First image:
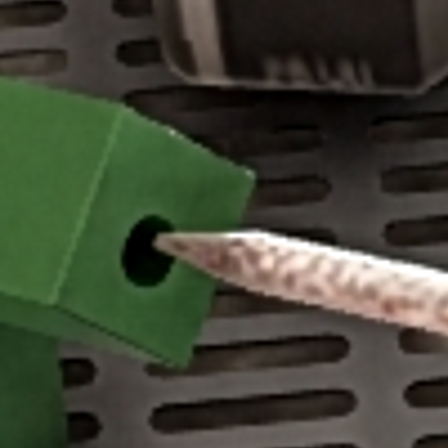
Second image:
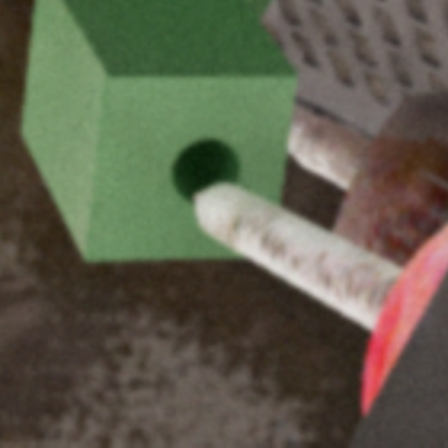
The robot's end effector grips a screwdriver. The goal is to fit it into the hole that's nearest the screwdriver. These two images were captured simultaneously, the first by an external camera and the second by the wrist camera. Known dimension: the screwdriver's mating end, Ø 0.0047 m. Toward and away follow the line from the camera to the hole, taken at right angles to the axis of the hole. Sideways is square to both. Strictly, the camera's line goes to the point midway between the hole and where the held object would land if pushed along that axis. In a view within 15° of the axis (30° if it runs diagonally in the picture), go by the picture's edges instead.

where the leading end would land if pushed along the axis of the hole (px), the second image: (194, 188)
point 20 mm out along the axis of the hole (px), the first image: (321, 294)
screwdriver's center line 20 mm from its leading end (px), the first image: (372, 288)
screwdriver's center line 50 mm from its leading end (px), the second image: (354, 283)
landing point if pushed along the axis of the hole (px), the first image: (140, 236)
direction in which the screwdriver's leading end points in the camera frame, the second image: [-0.24, 0.06, 0.97]
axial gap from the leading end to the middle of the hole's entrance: 2.0 mm
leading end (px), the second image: (200, 198)
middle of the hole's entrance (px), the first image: (149, 252)
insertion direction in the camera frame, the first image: [-0.70, -0.18, 0.69]
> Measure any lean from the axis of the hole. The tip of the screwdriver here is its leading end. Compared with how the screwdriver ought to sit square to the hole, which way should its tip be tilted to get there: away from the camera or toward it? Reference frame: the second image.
Toward it
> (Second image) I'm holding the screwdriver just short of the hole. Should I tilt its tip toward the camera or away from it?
Toward the camera.
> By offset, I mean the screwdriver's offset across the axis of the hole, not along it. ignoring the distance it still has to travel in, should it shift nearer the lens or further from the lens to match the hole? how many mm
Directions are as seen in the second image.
nearer the lens, 0.8 mm
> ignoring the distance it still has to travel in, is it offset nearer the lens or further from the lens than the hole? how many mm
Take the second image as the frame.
further from the lens, 0.8 mm
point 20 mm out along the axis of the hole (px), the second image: (271, 274)
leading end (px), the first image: (157, 240)
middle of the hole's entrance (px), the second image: (206, 171)
